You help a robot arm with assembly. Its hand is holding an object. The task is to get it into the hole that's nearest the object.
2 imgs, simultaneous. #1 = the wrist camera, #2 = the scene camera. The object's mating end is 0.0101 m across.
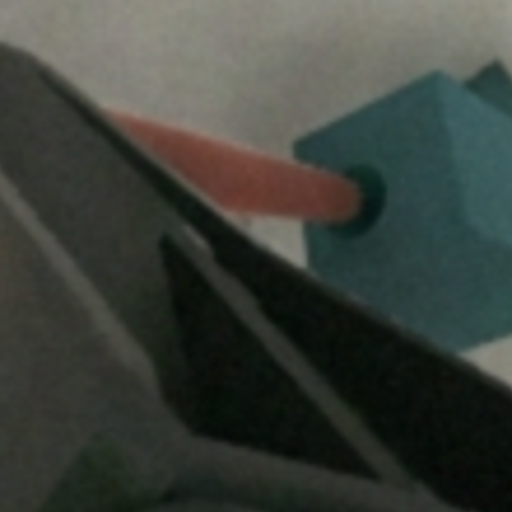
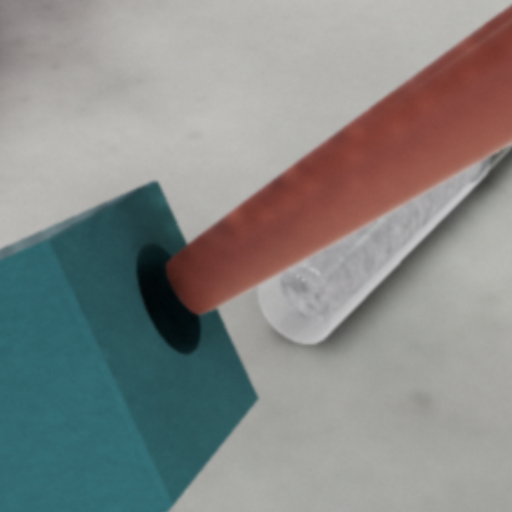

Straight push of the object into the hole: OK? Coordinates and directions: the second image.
Not yet. Tilt the object's tail end 10° toward the bottom of the picture and 5° to the near side, pivoting on its leading end. Then guide it straight in.
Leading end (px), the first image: [348, 201]
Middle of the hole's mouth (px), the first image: [353, 202]
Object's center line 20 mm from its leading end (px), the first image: [254, 183]
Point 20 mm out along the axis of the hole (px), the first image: [266, 156]
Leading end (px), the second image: [176, 293]
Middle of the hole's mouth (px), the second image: [169, 298]
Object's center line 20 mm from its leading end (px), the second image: [347, 182]
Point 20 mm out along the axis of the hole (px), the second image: [352, 222]
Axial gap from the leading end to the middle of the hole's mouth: 1 mm
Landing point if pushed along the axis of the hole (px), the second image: [169, 296]
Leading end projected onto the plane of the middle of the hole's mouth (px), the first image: [352, 203]
